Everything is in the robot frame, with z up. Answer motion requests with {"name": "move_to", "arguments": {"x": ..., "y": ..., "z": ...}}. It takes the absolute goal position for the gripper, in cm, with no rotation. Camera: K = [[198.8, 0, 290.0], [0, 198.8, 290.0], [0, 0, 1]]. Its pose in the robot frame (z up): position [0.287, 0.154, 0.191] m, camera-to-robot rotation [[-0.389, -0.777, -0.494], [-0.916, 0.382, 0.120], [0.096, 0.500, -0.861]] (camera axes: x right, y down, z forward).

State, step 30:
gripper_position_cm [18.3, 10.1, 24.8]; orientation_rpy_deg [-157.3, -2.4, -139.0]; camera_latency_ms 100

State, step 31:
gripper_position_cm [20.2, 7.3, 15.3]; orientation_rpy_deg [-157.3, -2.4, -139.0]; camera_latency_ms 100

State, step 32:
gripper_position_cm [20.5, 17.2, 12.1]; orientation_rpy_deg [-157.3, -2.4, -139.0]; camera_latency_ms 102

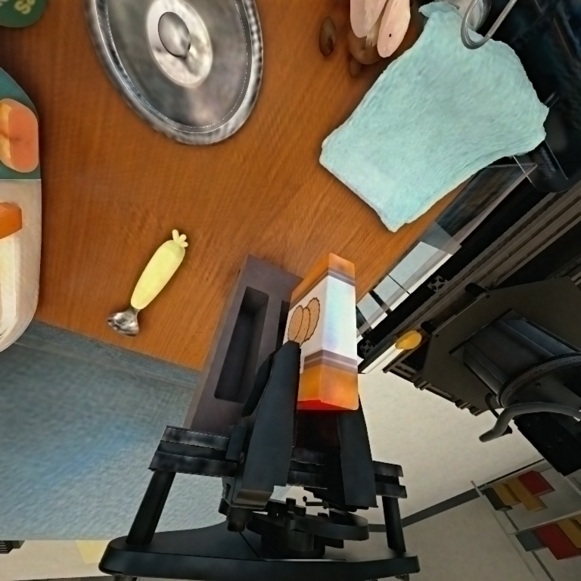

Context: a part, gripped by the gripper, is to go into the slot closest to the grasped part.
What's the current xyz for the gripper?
[20.5, 17.2, 12.1]
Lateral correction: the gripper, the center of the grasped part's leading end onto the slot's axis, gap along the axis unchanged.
{"name": "move_to", "arguments": {"x": 20.6, "y": 17.3, "z": 12.2}}
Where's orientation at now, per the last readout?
[-157.3, -2.4, -139.0]
